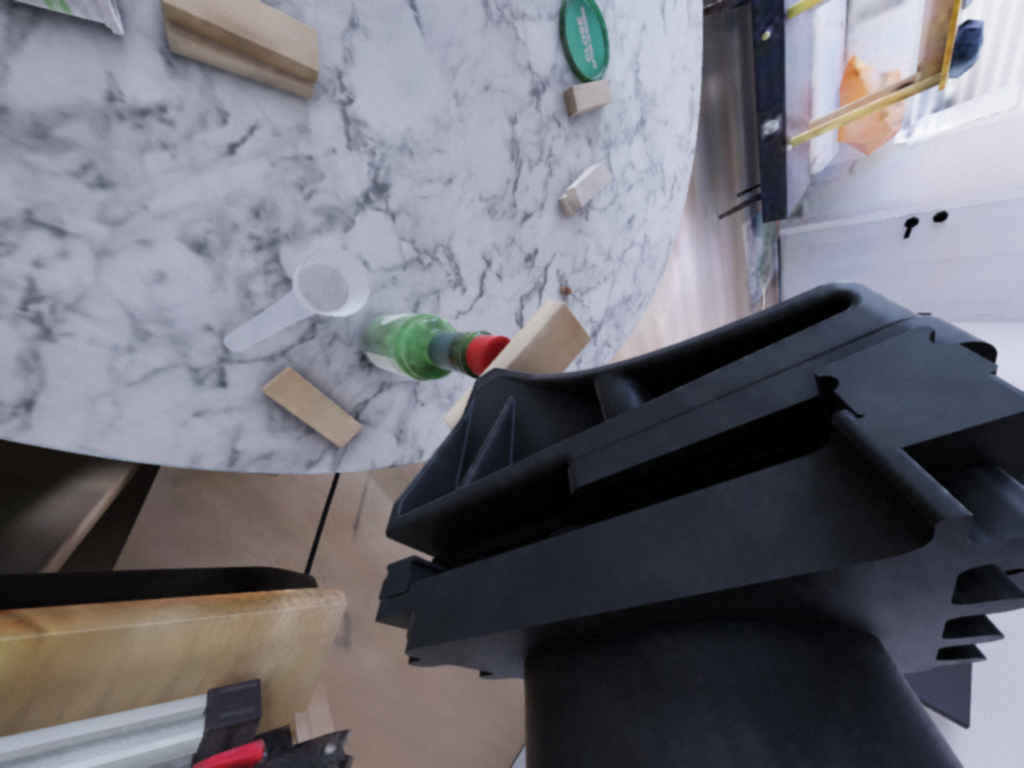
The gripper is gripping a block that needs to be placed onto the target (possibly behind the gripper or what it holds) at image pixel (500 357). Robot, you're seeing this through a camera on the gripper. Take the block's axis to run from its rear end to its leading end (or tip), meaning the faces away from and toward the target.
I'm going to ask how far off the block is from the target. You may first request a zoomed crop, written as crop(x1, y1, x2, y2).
crop(400, 260, 620, 480)
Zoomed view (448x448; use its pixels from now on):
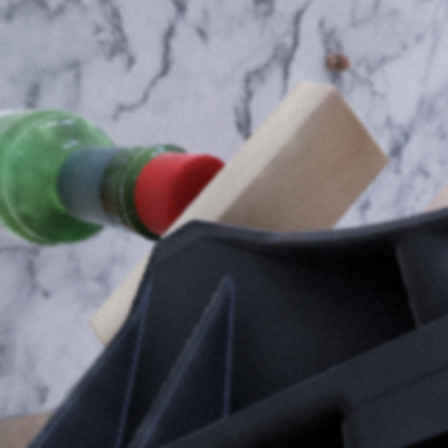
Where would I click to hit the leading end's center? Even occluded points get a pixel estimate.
[228, 231]
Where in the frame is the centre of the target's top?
[205, 199]
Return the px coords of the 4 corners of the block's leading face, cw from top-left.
[299, 79], [354, 151], [160, 376], [85, 321]
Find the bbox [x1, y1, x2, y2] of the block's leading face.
[85, 79, 354, 376]
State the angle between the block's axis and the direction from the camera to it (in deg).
30.5°
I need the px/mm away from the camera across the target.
3.1
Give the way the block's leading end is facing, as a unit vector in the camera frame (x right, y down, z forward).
[-0.44, -0.29, 0.85]
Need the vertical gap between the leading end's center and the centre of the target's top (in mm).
11.9 mm
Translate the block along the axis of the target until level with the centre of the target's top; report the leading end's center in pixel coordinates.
[198, 225]
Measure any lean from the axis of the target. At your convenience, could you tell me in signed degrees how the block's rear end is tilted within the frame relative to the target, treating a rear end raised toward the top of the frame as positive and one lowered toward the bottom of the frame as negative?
-9.6°
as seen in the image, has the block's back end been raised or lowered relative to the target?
it's been lowered.
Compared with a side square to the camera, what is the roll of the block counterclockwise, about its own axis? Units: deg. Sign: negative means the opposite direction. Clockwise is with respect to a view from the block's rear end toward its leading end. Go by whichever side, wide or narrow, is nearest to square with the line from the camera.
-12.1
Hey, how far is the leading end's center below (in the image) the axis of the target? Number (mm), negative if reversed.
+6.8
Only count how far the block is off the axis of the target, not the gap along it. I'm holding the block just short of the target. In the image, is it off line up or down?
down
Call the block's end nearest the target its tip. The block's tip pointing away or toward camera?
away
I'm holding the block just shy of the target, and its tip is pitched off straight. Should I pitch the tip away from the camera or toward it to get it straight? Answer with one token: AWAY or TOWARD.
TOWARD
